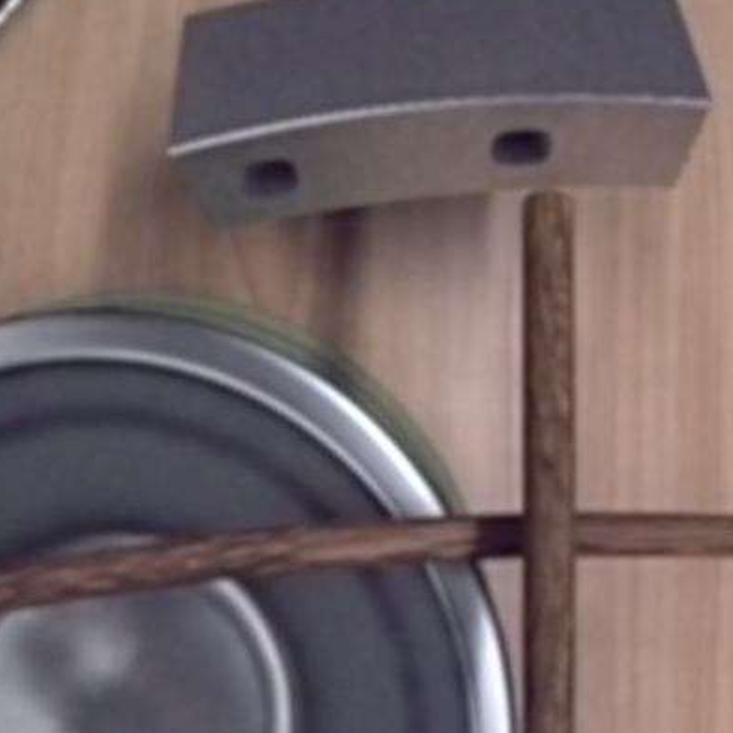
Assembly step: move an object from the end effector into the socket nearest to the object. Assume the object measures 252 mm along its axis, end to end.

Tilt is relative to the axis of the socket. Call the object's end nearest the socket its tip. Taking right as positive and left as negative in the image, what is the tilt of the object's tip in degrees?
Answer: 7°
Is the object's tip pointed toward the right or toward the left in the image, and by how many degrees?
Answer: Toward the right, 7°
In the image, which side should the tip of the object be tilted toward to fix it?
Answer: Left
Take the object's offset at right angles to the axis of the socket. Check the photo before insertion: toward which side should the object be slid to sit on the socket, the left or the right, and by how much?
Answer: The left, 2.3 mm
